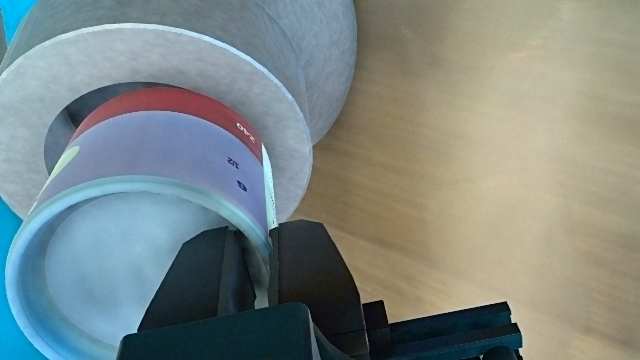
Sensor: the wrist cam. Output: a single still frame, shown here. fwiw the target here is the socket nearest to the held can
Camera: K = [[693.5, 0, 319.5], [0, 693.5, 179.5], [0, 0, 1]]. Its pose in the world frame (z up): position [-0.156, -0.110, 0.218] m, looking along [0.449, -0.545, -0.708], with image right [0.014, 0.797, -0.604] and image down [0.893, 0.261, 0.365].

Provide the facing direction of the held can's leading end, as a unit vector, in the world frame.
[-0.07, -0.66, -0.75]

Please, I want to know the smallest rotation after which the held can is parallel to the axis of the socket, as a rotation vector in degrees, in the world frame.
[-1, 10, -8]

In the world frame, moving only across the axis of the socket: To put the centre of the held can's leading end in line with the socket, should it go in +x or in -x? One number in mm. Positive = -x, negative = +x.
-1.0

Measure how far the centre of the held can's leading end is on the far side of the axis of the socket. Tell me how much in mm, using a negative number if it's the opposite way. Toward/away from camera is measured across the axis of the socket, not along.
-2.5

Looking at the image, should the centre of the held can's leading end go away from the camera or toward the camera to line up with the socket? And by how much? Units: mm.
away, 2.5 mm

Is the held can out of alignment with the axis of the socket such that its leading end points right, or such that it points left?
right

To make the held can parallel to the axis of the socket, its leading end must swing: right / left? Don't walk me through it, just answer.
left

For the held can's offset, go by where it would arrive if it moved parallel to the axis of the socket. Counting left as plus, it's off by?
-6.2 mm

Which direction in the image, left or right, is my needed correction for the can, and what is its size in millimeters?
Left, 6.2 mm

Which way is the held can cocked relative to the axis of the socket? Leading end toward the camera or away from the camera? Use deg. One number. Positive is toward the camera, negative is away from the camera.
-12.3

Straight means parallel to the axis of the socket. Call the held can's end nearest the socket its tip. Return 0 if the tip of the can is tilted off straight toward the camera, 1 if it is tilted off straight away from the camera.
1

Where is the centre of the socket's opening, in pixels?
(152, 166)

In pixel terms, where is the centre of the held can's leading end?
(170, 180)

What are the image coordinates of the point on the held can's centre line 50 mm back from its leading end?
(149, 282)

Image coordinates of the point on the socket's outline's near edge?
(160, 82)

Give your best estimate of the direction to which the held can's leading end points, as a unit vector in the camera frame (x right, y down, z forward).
[-0.08, -0.51, 0.86]

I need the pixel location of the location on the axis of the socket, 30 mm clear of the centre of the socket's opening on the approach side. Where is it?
(143, 235)

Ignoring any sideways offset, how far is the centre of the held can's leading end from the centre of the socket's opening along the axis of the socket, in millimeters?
8.3 mm

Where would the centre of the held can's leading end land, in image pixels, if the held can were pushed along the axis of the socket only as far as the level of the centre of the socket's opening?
(172, 162)

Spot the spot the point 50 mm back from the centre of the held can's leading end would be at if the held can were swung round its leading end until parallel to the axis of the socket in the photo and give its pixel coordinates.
(157, 312)
